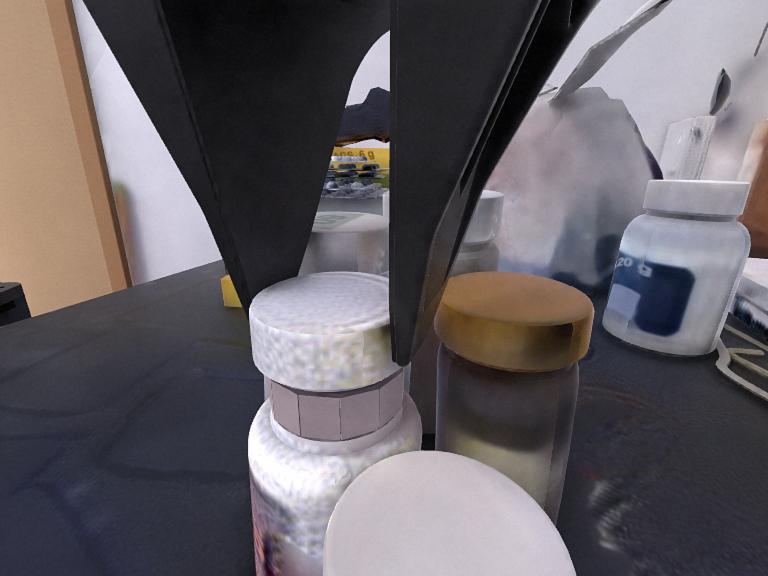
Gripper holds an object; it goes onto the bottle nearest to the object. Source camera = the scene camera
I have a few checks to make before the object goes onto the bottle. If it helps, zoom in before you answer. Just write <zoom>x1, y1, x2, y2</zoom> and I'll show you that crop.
<zoom>140, 230, 430, 520</zoom>
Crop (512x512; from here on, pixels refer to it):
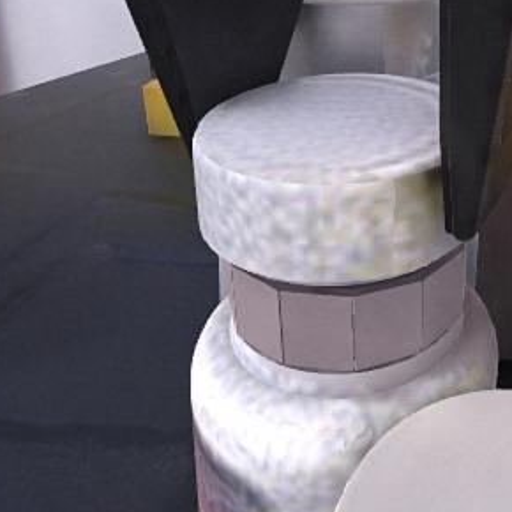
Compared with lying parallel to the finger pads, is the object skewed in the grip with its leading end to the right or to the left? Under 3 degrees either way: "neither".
neither
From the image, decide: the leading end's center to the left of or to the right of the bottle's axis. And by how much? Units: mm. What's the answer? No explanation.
0 mm
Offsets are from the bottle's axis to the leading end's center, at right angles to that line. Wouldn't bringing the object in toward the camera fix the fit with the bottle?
Yes
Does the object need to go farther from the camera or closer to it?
Closer to the camera, by 2 mm.
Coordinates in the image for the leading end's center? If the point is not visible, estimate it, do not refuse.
(344,210)
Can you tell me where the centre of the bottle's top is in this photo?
(347,224)
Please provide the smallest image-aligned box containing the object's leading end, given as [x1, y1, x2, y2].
[201, 153, 480, 294]
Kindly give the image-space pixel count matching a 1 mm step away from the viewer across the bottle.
3.8
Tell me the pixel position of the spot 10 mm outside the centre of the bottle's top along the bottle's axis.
(345,154)
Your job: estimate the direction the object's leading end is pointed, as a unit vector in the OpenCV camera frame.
[-0.01, 0.94, 0.34]
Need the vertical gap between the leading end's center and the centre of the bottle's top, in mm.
1 mm
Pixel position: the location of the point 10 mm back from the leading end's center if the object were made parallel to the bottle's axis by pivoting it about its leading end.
(342,140)
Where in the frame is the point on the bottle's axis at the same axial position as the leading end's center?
(347,217)
